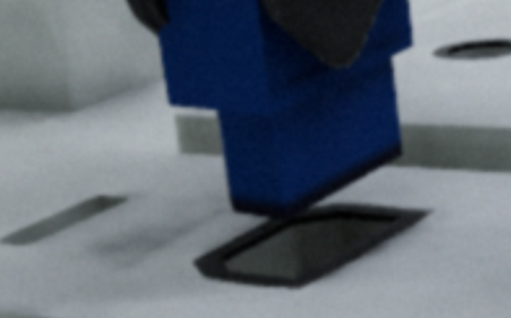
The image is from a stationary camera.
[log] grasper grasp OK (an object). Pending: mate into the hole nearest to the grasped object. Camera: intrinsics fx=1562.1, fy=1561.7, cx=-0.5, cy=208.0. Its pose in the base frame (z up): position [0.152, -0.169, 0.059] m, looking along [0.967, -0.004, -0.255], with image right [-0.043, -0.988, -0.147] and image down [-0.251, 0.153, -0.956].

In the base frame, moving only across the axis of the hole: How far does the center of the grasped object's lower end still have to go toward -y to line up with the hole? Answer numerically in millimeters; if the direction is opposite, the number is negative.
-1.2
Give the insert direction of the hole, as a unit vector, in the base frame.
[0.00, 0.00, -1.00]
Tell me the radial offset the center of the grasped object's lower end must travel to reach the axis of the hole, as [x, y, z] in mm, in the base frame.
[-1.5, 1.2, 0.0]
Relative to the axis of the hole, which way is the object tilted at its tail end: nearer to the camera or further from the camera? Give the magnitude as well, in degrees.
Nearer, 4°
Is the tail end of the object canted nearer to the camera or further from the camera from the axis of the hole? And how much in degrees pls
Nearer, 4°
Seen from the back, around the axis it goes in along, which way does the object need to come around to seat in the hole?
Counterclockwise
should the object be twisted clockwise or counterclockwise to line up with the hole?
counterclockwise
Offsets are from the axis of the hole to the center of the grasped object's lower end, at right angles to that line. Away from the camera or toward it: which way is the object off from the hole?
away
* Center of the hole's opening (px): (302, 241)
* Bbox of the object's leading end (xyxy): [229, 149, 396, 220]
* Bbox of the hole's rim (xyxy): [221, 211, 396, 278]
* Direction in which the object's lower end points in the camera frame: [0.18, 0.93, 0.32]
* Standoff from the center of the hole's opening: 5.2 mm
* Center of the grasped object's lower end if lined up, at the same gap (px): (297, 186)
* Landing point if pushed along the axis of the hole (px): (311, 234)
